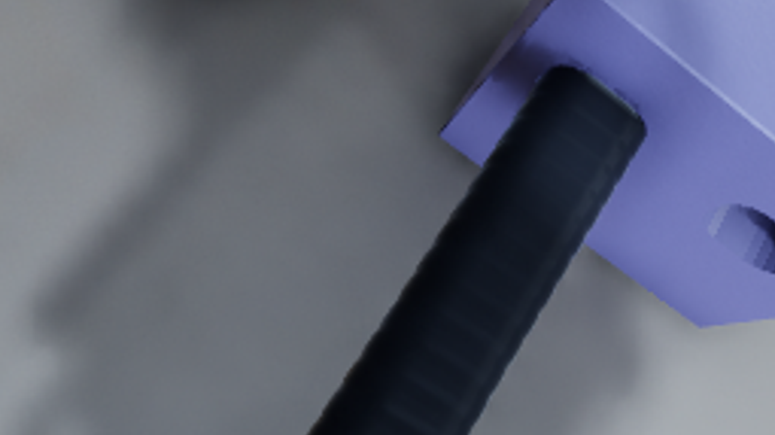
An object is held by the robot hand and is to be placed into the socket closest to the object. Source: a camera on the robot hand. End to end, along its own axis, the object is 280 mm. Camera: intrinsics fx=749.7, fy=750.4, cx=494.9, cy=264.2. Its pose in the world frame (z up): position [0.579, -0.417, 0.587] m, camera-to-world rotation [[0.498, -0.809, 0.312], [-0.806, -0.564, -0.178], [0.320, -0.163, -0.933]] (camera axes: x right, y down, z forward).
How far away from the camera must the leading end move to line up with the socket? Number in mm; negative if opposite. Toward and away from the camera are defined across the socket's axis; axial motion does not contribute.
3.5
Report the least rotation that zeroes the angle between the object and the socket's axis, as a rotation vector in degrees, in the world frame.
[0, -1, 0]
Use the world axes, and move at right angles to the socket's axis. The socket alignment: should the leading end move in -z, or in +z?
-z
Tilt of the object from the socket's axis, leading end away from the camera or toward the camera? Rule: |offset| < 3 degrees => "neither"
neither
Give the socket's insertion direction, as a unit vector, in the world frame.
[1.00, 0.00, 0.00]
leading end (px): (593, 105)
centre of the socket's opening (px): (589, 110)
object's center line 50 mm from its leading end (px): (490, 271)
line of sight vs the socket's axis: 58 degrees
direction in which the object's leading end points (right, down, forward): [0.50, -0.80, 0.33]
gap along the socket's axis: 0.6 mm
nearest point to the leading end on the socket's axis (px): (588, 111)
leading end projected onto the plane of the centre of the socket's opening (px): (594, 103)
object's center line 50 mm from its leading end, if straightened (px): (490, 273)
